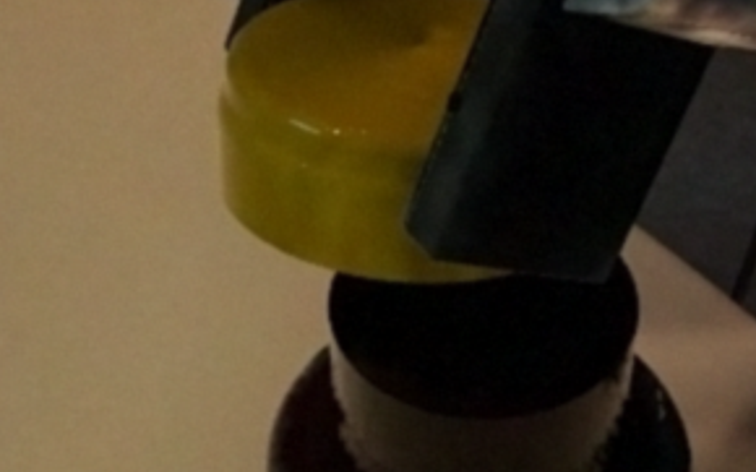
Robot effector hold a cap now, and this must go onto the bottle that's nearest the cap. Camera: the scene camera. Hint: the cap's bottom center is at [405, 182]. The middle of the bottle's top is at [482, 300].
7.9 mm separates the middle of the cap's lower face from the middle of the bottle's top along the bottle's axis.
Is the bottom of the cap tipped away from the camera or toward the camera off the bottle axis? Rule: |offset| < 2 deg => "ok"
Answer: toward
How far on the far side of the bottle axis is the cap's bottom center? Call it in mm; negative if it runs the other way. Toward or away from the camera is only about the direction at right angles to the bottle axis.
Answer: +9.8
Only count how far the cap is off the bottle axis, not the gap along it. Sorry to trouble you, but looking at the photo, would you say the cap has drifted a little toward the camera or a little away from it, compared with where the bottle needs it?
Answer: away
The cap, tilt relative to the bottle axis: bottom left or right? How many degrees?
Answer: left, 5 deg
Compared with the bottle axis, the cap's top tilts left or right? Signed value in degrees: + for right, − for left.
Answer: +5
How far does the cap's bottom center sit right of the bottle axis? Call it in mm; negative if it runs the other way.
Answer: -8.2
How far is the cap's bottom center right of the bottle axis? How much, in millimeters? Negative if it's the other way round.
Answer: -8.2
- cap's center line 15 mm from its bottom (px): [417, 51]
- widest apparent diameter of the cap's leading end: 377 px
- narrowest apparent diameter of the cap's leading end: 183 px
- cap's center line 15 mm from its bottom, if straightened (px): [403, 69]
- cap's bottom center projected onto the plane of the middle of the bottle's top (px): [406, 236]
